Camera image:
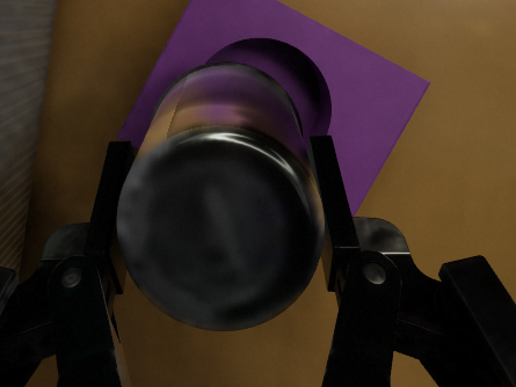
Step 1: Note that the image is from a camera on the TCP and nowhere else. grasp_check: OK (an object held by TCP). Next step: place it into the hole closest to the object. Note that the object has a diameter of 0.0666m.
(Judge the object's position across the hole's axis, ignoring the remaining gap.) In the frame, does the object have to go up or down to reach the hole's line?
It has to go up in the frame.

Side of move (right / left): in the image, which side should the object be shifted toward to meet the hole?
Right

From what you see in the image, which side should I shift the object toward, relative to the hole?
The right
